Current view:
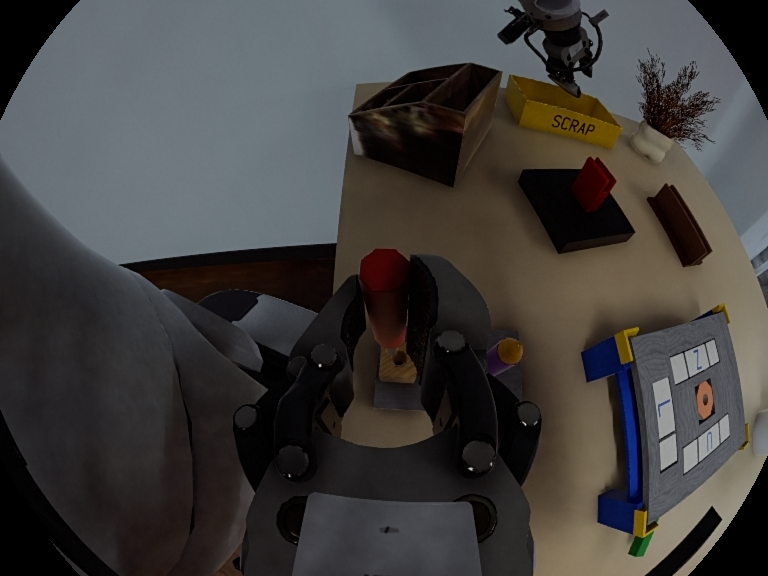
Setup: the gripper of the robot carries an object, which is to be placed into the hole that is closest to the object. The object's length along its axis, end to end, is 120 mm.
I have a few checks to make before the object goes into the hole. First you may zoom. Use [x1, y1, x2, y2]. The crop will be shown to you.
[340, 320, 440, 420]
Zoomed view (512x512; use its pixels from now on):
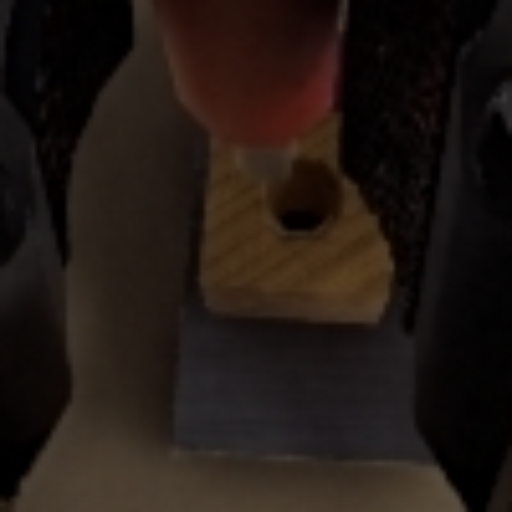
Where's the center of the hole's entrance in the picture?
(300, 198)
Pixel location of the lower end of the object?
(264, 155)
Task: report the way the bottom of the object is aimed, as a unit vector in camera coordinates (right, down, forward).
[0.05, 0.44, 0.90]
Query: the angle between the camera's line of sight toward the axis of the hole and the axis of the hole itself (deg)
12
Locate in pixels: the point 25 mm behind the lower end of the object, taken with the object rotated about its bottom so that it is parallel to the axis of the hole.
(261, 108)
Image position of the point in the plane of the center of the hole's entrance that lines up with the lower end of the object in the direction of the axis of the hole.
(267, 190)
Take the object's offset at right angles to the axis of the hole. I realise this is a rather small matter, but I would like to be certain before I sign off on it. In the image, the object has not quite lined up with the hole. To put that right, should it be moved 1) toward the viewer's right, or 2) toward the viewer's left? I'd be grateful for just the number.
1
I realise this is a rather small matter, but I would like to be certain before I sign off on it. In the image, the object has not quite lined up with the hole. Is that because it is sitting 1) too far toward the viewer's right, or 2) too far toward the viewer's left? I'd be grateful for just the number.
2
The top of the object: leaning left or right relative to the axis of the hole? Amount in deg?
0°
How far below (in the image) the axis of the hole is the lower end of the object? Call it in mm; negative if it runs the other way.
-1.5
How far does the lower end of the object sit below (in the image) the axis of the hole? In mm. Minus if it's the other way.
-1.5
